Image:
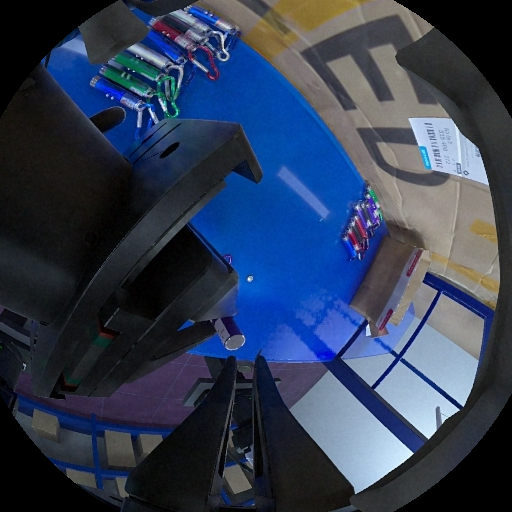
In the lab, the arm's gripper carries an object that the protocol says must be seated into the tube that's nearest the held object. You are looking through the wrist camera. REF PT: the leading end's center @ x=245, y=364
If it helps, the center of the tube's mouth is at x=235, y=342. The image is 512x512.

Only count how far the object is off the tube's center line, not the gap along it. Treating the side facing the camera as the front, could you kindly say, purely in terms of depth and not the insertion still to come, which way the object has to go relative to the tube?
Toward the front
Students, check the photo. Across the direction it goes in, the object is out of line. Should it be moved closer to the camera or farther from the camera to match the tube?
Closer
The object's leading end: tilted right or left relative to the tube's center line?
right
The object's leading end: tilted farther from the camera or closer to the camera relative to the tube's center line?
farther
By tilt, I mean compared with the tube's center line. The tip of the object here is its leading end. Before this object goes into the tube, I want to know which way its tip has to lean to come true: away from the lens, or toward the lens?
Toward the lens
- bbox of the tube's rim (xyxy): [226, 335, 244, 349]
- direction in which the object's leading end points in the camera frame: [0.02, -0.39, 0.92]
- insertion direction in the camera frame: [-0.45, -0.38, 0.81]
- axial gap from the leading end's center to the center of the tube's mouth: 13.5 mm
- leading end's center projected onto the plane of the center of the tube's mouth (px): x=235, y=346
